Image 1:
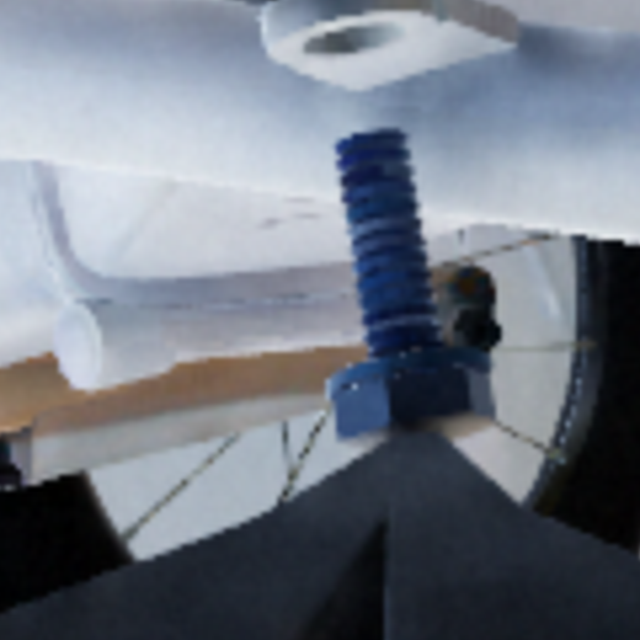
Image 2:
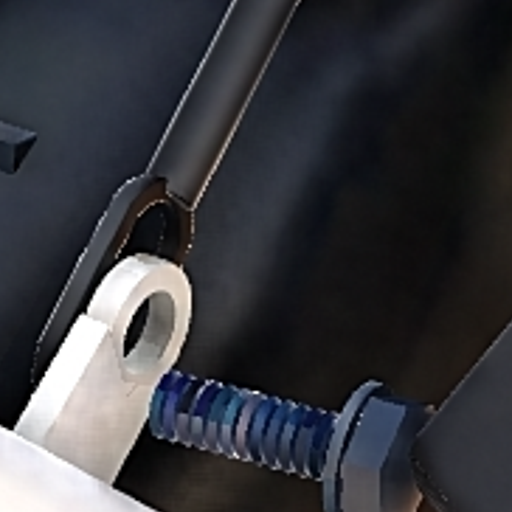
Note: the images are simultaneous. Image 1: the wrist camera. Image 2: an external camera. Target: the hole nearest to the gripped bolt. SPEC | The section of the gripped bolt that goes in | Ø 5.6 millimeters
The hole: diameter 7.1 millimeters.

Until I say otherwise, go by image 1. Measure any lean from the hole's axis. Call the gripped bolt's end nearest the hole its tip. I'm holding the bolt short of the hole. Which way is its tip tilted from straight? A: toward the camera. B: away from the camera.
B
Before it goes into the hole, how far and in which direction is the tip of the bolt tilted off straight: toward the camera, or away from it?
7° away from the camera
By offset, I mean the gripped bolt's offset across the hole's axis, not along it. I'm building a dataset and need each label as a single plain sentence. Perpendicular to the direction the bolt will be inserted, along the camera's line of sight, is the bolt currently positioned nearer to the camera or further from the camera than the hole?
It is positioned further from the camera.
